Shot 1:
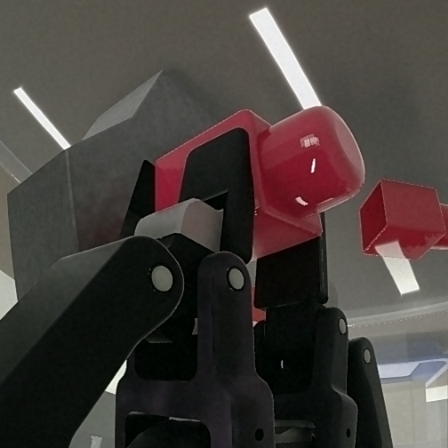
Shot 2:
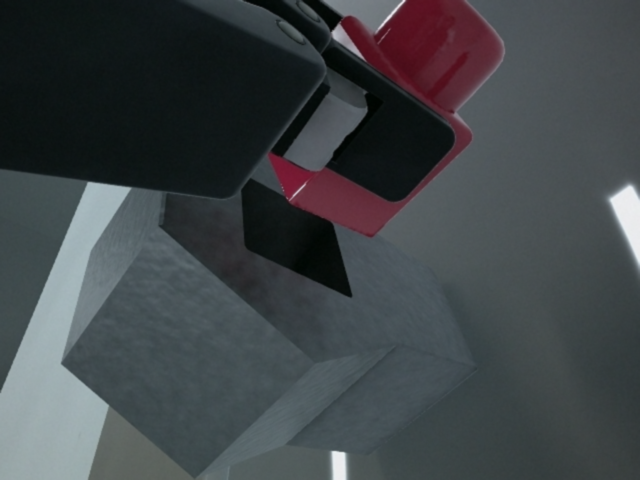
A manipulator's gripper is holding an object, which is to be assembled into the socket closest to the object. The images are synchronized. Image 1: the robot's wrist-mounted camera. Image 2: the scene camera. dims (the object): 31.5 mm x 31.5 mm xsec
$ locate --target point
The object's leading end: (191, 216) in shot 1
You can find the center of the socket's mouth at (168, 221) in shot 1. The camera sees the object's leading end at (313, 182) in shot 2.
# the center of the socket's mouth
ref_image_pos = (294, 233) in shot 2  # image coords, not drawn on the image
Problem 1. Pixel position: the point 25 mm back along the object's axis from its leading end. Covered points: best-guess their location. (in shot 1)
(252, 189)

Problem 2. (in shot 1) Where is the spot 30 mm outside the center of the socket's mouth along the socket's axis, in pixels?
(232, 196)

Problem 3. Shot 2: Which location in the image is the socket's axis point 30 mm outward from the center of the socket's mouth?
(362, 155)

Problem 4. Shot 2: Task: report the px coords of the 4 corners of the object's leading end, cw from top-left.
(253, 124), (332, 165), (373, 239), (288, 203)

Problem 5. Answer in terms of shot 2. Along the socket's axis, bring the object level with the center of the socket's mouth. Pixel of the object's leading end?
(280, 221)

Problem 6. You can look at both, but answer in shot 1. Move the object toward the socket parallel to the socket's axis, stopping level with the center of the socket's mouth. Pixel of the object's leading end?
(160, 228)

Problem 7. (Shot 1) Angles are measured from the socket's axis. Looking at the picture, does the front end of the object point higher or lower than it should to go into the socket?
lower

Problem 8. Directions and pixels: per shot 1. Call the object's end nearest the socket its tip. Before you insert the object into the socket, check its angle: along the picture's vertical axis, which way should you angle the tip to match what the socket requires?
Up

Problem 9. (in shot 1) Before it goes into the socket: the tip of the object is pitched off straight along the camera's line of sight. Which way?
Toward the lens

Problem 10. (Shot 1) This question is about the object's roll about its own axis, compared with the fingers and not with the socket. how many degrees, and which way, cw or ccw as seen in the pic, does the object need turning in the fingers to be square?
11° cw

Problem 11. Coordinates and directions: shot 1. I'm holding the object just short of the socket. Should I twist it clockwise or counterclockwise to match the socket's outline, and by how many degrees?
Clockwise, 15 degrees.

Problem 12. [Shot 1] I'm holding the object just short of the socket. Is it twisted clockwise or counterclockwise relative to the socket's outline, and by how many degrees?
Counterclockwise, 15 degrees.

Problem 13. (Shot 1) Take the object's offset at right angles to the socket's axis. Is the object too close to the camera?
Yes.

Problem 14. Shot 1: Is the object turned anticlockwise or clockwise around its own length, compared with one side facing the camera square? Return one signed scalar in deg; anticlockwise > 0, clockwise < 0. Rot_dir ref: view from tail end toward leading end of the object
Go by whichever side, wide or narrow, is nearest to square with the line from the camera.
-31

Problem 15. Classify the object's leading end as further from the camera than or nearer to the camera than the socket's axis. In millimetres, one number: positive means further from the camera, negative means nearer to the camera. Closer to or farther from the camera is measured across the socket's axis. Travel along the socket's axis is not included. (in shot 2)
0
